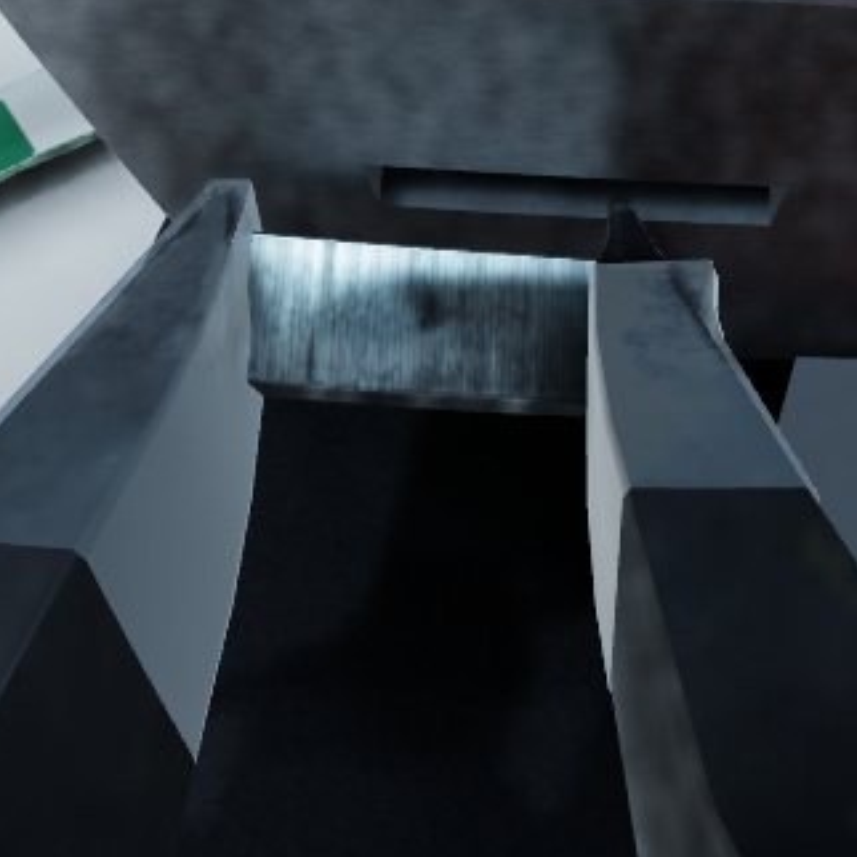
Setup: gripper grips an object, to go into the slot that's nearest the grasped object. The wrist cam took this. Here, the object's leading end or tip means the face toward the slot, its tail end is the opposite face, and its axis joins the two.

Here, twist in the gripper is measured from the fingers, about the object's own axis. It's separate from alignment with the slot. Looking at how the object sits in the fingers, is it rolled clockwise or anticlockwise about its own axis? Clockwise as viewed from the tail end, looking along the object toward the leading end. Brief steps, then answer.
Across its leading end, its midline runs from (236, 239) to (588, 265)
Square in the fingers, that would run from (240, 247) to (591, 257)
So it's rolled about 9° clockwise
So: clockwise
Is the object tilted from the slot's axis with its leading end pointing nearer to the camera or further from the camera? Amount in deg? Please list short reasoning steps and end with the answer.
If it were straight, the object would be seen about 74° from end-on
It's seen about 73° from end-on
Its tail end leans 74 - 73 = 1° nearer to the camera, so its leading end points further from the camera
So: 1° further
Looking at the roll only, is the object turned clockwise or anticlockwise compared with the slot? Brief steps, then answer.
Across its leading end, its midline runs from (236, 239) to (588, 265)
Matched to the slot, that would run from (240, 247) to (591, 257)
So it's rolled about 9° clockwise
So: clockwise
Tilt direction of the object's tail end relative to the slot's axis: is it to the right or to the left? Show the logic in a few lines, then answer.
Leading end at (413, 253)
10 mm back along its center line: (407, 370)
If it were straight, that would be at (402, 370)
The difference has a component of 4.9 px to the right
At about 12.27 px/mm, that's 4.9 / 12.27 = 0.4 mm
Its tail end leans asin(0.4 / 10) = 2° that way, so its leading end points to the left
So: right
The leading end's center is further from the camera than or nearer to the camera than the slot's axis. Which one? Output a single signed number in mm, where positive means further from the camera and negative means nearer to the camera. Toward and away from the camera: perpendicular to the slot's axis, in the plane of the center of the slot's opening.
3.1
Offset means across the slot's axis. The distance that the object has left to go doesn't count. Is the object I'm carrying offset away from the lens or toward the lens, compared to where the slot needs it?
It's offset away from the lens.
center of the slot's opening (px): (574, 197)
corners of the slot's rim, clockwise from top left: (363, 164), (789, 187), (769, 226), (378, 205)
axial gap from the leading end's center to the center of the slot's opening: 5.0 mm
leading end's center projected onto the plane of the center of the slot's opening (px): (419, 197)
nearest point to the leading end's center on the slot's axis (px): (571, 255)
